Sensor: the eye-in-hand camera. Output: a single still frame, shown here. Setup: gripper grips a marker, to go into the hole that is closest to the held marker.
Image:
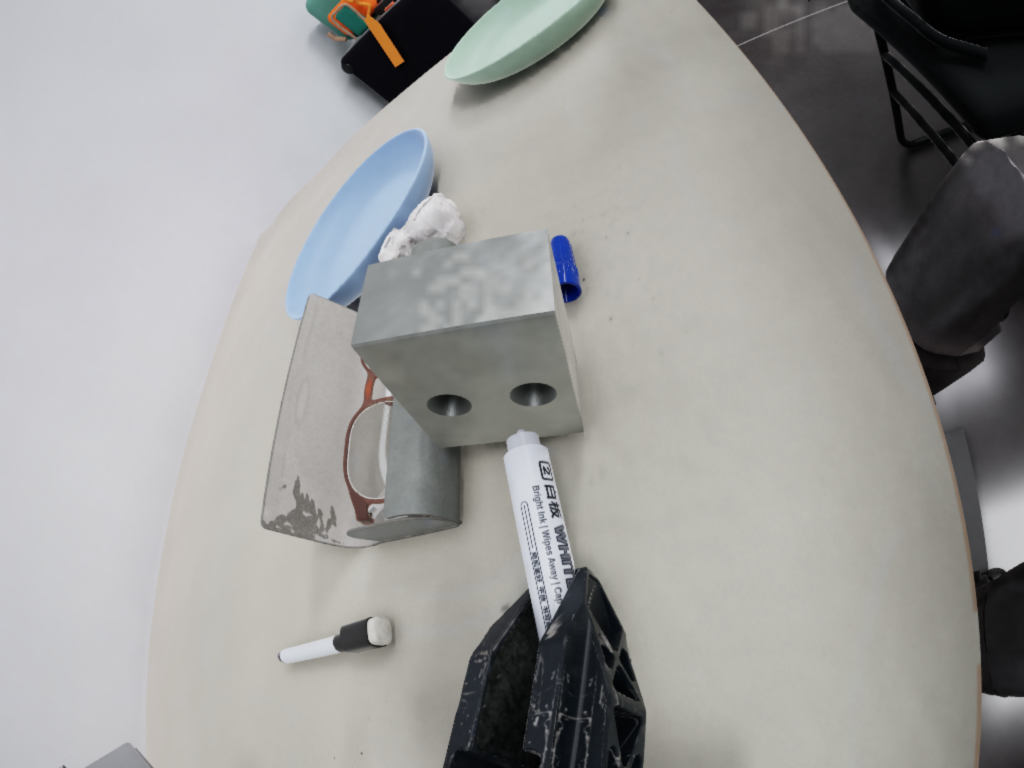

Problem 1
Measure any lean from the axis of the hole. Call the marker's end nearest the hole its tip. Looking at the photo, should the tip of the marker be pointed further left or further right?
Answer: It should be pointed further right.

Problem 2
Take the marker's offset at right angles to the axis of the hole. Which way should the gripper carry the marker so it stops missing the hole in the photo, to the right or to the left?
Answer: It should carry it to the right.
